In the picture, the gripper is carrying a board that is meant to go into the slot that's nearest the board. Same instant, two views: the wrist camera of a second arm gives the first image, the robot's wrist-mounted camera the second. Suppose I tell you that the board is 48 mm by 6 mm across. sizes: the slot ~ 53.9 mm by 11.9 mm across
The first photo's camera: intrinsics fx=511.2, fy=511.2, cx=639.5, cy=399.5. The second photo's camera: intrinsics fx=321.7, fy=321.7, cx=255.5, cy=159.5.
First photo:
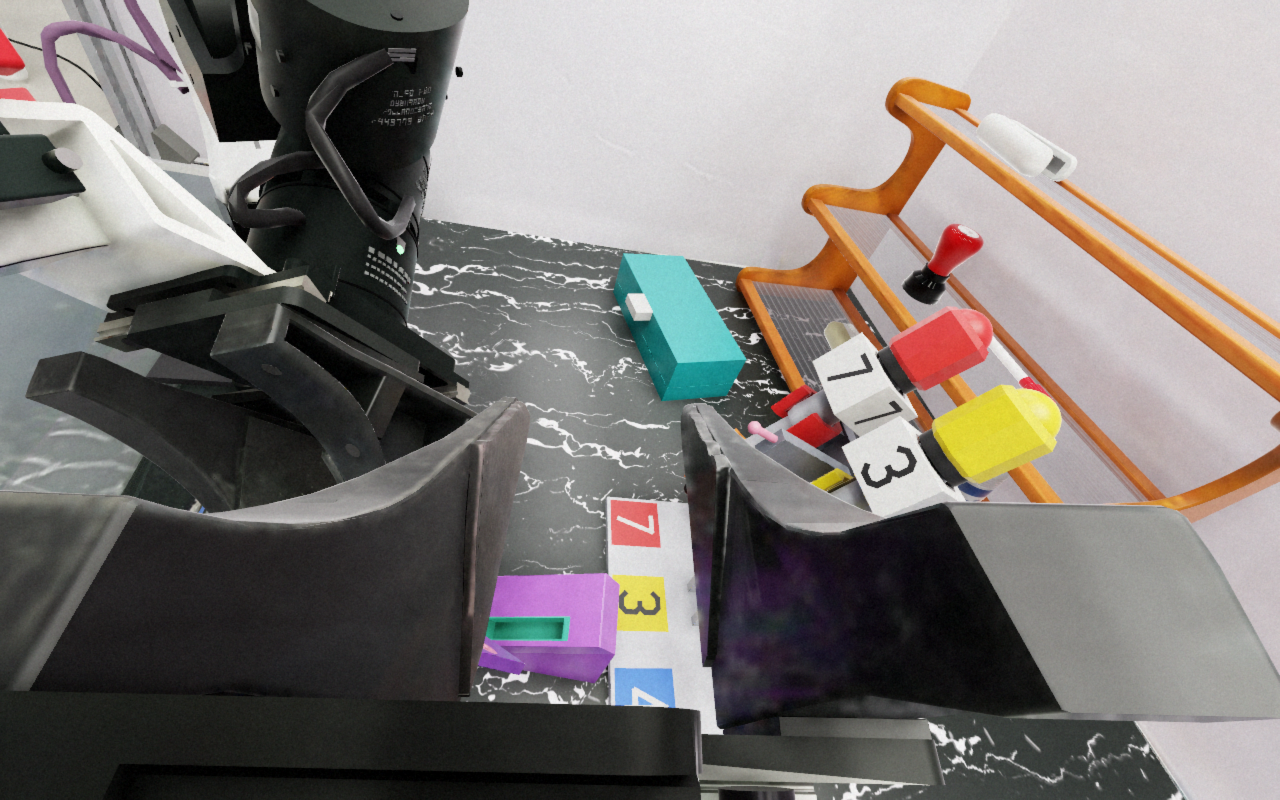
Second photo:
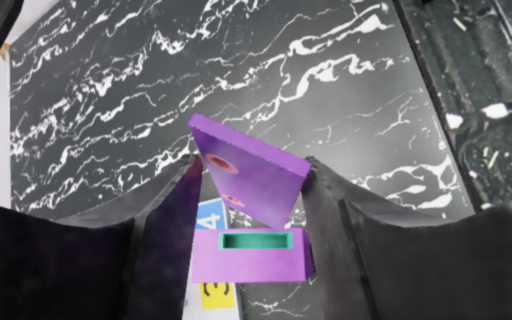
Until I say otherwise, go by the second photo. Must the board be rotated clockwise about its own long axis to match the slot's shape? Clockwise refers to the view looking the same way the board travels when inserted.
No
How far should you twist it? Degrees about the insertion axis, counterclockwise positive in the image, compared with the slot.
+27
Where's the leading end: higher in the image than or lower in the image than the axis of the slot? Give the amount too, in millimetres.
15 mm higher
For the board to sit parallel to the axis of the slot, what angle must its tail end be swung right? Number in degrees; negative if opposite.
0
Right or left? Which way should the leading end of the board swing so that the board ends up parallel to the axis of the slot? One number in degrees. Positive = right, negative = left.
0
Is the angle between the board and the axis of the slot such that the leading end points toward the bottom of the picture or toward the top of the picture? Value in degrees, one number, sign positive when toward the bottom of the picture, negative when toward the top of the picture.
0
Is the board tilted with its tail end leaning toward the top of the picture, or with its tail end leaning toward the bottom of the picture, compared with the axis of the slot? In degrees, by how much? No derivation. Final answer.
0 deg
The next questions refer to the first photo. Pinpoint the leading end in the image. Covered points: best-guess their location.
(490, 646)
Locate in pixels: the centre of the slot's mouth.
(522, 628)
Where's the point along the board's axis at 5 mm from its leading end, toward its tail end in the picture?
(485, 645)
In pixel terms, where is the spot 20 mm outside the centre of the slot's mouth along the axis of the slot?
(507, 622)
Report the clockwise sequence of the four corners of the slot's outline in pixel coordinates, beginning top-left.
(485, 618), (564, 617), (561, 639), (481, 638)
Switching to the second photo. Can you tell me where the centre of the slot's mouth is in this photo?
(255, 240)
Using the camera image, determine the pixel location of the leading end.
(254, 214)
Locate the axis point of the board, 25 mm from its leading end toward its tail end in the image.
(253, 206)
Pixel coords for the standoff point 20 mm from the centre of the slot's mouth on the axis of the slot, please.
(255, 237)
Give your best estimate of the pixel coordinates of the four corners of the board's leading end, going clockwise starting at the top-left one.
(227, 196), (285, 224), (282, 232), (223, 204)
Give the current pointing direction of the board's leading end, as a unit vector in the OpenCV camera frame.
[0.01, 0.36, 0.93]
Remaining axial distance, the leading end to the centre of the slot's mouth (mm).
35 mm
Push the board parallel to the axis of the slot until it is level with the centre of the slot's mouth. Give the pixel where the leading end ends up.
(254, 222)
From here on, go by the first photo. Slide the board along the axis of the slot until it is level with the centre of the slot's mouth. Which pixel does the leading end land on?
(519, 655)
